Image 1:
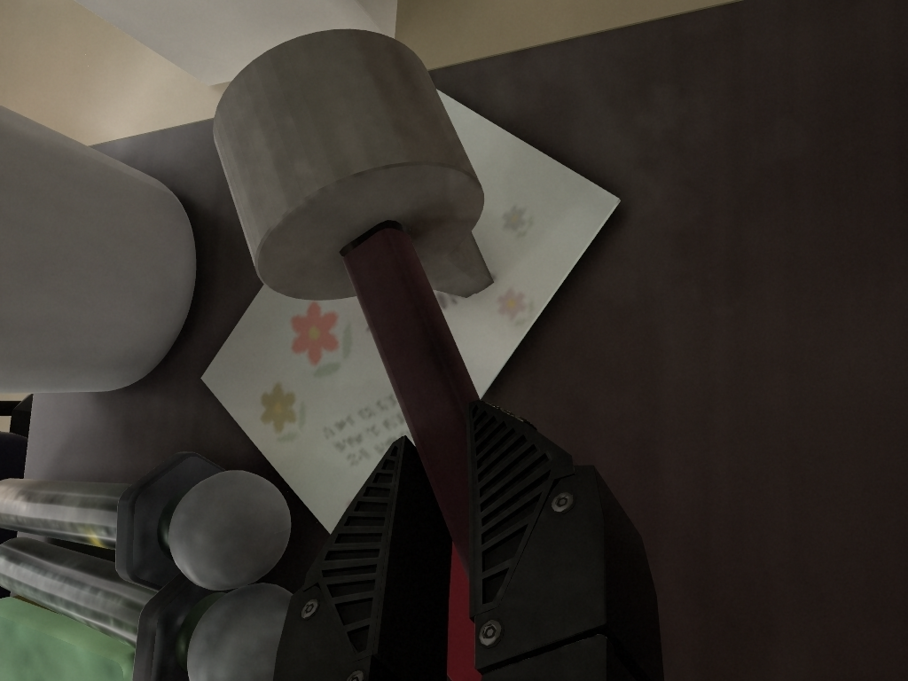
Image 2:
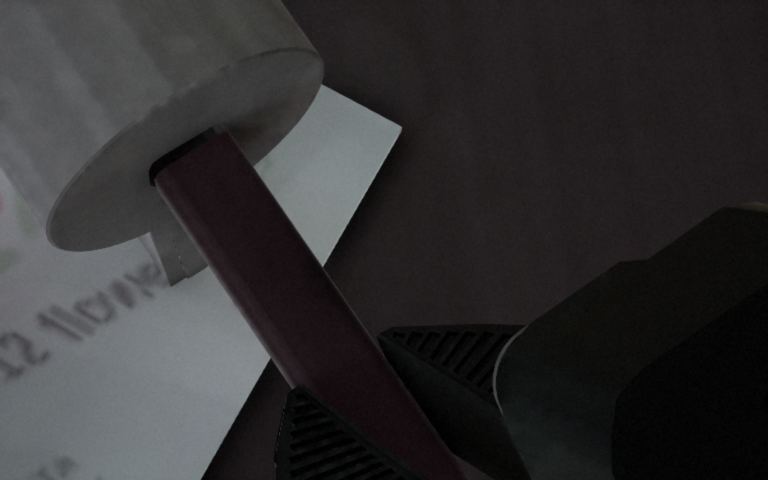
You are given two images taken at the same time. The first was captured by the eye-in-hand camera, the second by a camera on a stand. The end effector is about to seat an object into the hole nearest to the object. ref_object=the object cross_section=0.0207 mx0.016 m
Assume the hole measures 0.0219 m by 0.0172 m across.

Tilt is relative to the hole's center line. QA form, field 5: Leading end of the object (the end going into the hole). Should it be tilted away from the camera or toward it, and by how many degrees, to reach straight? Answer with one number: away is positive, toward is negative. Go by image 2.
2°
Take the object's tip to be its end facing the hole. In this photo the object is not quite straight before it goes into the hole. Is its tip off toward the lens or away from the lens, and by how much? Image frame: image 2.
Toward the lens, 2°
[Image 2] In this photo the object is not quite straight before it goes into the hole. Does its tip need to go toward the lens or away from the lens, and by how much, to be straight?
Away from the lens, 2°
